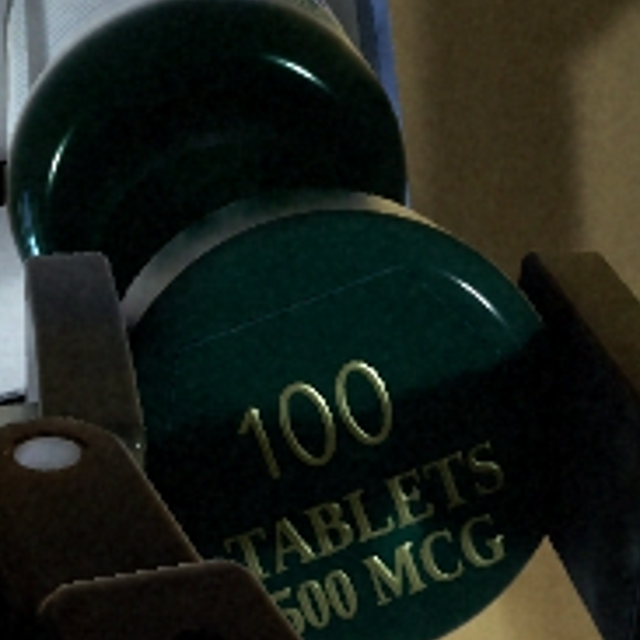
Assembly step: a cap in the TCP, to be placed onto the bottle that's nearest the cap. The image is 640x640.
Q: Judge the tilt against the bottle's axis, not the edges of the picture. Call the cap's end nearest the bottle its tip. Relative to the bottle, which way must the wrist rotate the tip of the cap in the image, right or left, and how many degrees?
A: Right, 4 degrees
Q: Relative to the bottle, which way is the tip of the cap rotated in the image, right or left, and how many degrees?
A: Left, 4 degrees
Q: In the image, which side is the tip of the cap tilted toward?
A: Left
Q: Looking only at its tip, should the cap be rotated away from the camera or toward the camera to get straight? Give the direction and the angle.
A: Toward the camera, 12°
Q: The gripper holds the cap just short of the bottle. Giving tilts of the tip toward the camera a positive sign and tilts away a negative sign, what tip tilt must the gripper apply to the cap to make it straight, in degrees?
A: +12°
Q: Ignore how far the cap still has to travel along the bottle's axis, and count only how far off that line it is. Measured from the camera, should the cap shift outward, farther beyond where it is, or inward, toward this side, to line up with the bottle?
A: Outward
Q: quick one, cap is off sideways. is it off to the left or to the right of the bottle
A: to the right
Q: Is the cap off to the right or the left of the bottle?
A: It's off to the right.
